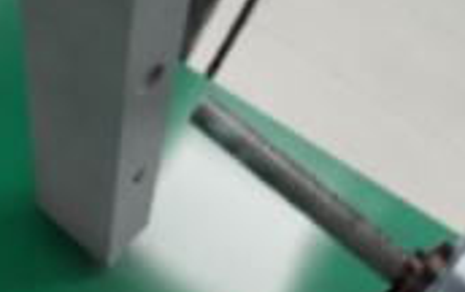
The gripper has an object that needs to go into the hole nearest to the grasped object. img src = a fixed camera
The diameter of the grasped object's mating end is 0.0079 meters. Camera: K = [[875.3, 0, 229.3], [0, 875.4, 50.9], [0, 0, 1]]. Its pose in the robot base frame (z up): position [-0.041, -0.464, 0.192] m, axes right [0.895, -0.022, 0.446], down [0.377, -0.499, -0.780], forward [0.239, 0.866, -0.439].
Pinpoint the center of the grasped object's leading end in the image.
x=201, y=108

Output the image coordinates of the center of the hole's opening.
x=151, y=79

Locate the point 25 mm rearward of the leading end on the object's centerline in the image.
x=292, y=182

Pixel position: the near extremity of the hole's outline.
x=146, y=75

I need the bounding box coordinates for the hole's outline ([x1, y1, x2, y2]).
[138, 64, 163, 94]

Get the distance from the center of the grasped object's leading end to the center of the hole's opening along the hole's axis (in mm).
15.0 mm

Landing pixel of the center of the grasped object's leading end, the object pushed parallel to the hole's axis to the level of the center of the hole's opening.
x=148, y=67

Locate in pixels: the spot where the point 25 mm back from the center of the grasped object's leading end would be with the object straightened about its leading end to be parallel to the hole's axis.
x=293, y=181

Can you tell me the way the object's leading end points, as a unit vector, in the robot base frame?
[-0.84, 0.54, 0.00]

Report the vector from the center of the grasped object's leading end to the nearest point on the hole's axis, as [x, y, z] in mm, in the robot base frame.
[2.6, 4.1, -5.0]

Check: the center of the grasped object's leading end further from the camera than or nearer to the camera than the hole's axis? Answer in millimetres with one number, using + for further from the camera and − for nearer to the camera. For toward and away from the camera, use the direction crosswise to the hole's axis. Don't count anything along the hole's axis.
-6.8

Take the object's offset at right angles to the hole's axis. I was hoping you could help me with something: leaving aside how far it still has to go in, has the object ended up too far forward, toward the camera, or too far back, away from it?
forward
